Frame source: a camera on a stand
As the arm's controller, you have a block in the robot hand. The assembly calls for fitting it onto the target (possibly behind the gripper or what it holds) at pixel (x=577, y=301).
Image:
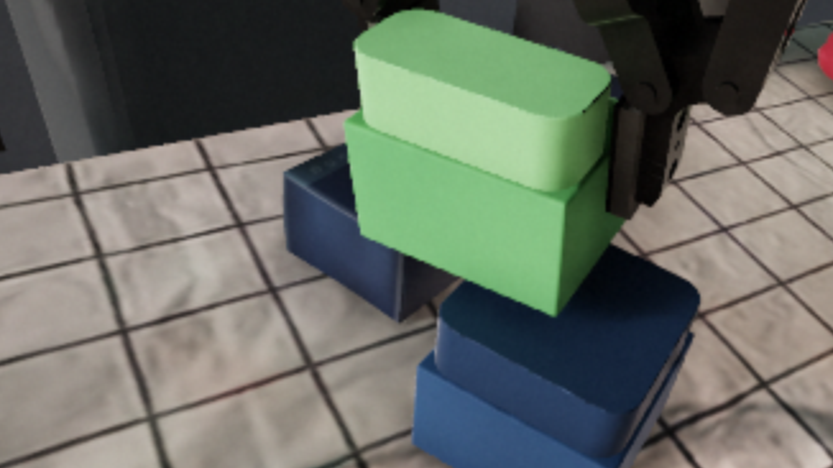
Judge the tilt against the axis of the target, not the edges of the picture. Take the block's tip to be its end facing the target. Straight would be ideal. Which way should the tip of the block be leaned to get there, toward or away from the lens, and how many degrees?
Toward the lens, 2°
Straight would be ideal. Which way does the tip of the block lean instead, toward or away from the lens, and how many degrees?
Away from the lens, 2°
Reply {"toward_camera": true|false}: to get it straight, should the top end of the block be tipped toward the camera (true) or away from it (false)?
{"toward_camera": false}
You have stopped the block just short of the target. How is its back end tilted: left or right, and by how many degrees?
Left, 6°
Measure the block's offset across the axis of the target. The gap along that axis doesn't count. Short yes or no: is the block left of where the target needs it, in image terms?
Yes
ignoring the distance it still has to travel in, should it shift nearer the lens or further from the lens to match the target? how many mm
nearer the lens, 25.3 mm
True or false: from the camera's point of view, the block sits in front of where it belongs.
False
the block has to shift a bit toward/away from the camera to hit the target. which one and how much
toward, 25.3 mm
